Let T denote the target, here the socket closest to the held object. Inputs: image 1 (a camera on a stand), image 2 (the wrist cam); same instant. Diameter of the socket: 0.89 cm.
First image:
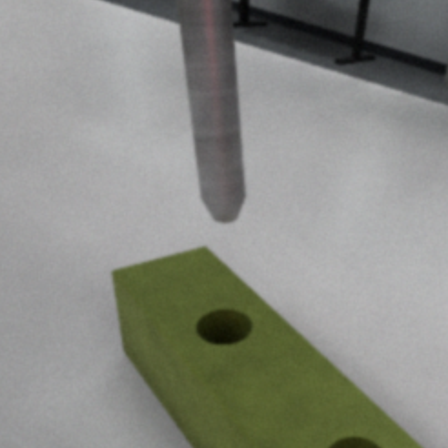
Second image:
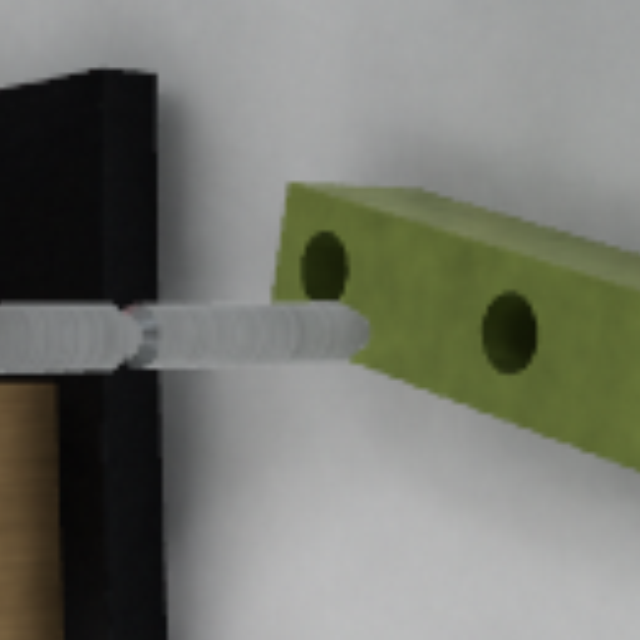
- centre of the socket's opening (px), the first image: [224, 326]
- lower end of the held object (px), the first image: [225, 219]
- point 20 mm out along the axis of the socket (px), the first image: [225, 221]
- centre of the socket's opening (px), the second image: [509, 333]
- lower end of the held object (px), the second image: [360, 332]
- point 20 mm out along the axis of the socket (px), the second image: [363, 333]
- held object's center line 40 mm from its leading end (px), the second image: [60, 338]
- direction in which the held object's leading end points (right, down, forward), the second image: [0.53, 0.01, 0.85]
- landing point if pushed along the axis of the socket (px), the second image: [508, 332]
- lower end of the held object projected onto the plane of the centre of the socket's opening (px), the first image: [224, 327]
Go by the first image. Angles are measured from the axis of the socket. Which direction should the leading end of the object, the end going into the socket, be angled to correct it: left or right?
left
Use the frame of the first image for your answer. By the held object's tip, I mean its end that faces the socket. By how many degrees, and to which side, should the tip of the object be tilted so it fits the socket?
5° to the left
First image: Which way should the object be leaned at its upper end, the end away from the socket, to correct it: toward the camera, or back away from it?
Toward the camera
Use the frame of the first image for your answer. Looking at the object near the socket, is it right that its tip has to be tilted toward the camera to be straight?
No
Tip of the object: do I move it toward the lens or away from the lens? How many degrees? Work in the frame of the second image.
Toward the lens, 9°
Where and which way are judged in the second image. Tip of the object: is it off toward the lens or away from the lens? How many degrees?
Away from the lens, 9°
